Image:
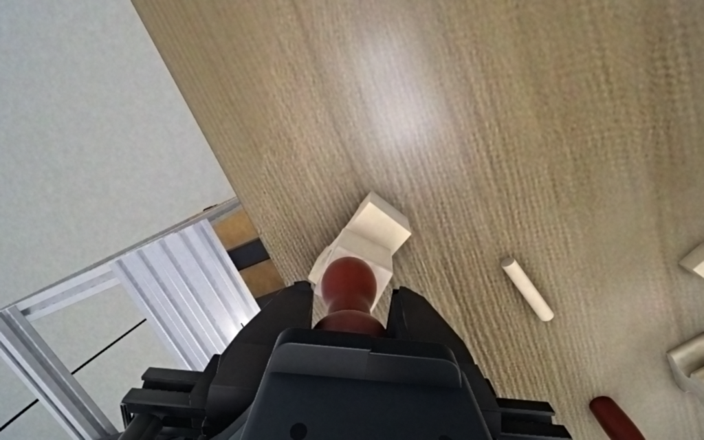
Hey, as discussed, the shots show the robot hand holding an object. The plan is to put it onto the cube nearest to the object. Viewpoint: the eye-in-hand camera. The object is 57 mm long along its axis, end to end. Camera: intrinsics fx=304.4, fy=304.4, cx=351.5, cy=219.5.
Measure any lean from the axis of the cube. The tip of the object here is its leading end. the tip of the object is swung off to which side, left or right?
left
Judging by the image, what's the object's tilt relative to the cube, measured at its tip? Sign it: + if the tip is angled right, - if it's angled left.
-6°
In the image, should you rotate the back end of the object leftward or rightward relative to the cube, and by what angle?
Leftward, 6°
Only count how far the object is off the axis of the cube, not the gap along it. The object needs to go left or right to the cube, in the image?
Right
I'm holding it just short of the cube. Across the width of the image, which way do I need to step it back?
To the right.
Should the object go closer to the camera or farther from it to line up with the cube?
Farther
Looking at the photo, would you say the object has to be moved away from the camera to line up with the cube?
Yes
